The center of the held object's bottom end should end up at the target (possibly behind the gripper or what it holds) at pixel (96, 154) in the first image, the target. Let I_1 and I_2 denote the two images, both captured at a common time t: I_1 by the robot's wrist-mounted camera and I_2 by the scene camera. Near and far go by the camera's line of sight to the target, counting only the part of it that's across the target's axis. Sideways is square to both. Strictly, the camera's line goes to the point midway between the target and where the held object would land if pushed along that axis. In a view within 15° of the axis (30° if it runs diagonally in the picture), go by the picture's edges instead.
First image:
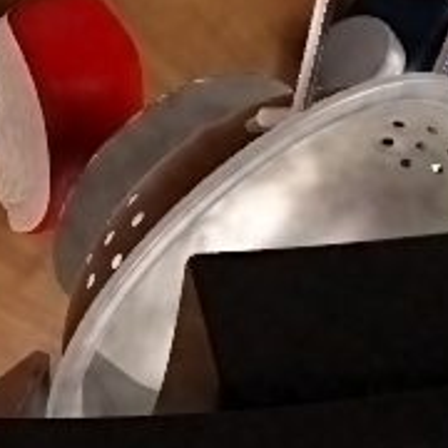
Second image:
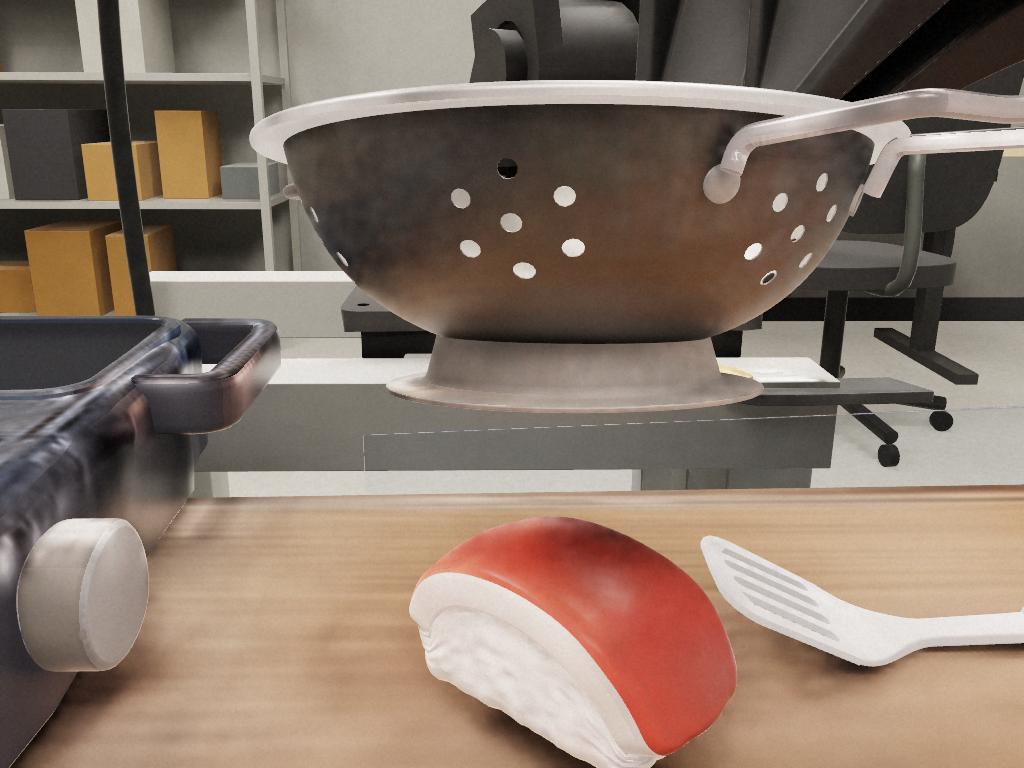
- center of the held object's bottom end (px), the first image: x=189, y=202
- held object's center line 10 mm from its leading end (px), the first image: x=217, y=232
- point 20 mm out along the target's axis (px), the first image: x=154, y=194
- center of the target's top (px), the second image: x=567, y=539
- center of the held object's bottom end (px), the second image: x=572, y=388
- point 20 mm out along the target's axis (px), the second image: x=570, y=431
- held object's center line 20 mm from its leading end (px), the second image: x=573, y=264
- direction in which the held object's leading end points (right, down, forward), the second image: [-0.01, 0.99, 0.11]
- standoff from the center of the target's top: 28.4 mm
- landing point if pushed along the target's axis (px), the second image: x=568, y=545
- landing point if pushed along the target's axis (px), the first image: x=103, y=146

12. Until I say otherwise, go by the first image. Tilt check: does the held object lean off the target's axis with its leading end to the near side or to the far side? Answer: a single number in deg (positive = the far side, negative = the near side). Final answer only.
1

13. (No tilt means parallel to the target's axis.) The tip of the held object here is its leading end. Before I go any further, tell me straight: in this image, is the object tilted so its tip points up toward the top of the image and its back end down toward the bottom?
Yes

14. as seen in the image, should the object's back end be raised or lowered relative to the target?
it should be raised.
